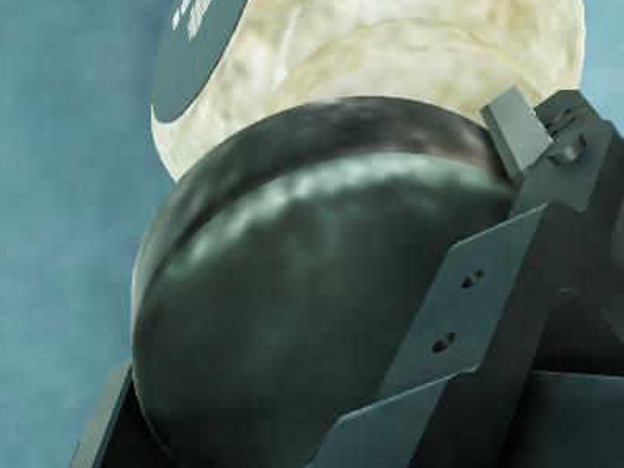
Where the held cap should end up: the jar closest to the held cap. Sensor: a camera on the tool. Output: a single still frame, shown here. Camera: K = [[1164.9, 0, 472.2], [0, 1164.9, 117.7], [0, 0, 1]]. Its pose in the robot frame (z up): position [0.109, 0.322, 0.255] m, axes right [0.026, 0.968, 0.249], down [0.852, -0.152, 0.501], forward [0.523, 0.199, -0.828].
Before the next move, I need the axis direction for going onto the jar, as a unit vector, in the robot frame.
[0.00, 0.00, -1.00]
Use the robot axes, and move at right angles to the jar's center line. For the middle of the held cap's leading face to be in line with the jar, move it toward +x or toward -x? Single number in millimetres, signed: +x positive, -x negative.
0.4
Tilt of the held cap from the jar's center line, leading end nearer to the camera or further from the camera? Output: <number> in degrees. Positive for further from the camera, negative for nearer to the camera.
4
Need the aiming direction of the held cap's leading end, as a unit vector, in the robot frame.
[0.06, 0.00, -1.00]
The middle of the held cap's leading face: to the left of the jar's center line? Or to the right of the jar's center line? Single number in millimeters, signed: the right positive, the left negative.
-14.7
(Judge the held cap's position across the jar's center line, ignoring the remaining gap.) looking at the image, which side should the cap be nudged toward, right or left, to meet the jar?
right
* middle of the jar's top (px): (418,192)
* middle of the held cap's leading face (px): (351,285)
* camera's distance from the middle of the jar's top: 20.0 cm
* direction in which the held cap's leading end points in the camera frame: [-0.25, -0.45, 0.86]
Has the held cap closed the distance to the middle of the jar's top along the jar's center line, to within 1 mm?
no
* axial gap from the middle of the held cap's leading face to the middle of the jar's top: 21.6 mm
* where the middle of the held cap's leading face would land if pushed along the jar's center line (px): (330,205)
